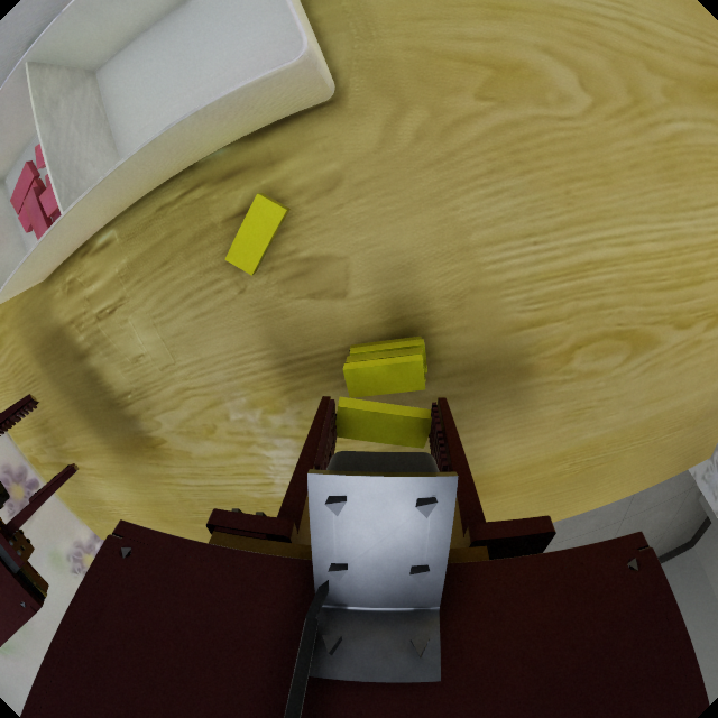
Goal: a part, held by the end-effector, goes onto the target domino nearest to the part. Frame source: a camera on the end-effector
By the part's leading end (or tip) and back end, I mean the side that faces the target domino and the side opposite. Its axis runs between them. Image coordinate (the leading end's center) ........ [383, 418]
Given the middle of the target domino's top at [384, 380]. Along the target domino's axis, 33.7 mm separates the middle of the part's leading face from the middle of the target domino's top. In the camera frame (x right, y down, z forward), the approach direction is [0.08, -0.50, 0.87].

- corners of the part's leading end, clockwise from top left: [339, 396], [433, 409], [422, 438], [335, 426]
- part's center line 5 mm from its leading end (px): [383, 425]
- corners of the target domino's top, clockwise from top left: [342, 369], [423, 359], [426, 390], [349, 398]
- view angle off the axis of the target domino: 33.2°
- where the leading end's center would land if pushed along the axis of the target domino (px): [384, 380]
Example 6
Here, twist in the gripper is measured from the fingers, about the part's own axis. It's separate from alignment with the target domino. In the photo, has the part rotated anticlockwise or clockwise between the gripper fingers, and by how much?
It has rotated 9.5° clockwise between the fingers.
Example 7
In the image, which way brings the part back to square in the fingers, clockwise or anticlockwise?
anticlockwise
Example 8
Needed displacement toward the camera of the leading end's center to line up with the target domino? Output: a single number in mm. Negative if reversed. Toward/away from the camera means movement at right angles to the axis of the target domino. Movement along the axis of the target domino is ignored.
0.4
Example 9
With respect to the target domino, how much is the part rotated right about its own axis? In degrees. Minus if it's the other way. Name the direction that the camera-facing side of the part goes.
18.3
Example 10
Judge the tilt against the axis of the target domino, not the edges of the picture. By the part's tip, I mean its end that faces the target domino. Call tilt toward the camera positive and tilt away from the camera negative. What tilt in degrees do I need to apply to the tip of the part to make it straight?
-2.3°
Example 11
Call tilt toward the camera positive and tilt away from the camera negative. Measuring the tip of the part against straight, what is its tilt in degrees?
+2.3°
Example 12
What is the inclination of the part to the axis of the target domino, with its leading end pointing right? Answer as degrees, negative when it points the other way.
-0.4
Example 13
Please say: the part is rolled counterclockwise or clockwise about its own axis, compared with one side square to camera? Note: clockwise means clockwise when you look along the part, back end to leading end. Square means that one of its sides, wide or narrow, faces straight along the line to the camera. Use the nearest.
clockwise
